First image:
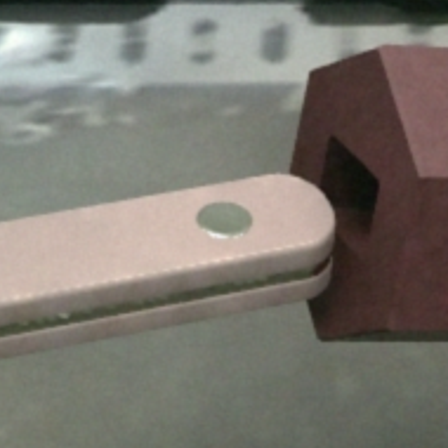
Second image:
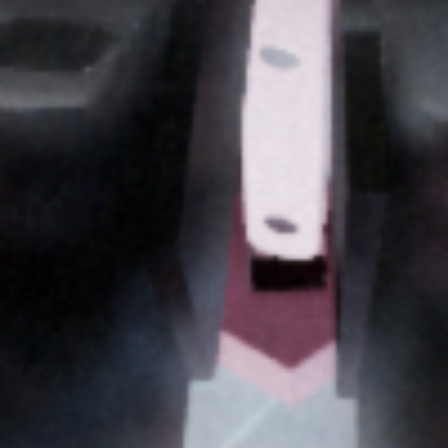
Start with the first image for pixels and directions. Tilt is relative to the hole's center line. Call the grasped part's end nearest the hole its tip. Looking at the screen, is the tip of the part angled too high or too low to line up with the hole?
Too high
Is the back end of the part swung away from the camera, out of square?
Yes
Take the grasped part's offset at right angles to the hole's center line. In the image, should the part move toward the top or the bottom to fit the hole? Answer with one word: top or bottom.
top
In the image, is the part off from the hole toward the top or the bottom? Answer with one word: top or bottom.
bottom
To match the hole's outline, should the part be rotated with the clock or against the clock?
against
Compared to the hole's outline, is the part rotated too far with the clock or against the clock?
with
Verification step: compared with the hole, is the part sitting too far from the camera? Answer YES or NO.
YES
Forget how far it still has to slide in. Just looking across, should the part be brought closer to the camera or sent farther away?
closer
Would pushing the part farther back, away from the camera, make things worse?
Yes
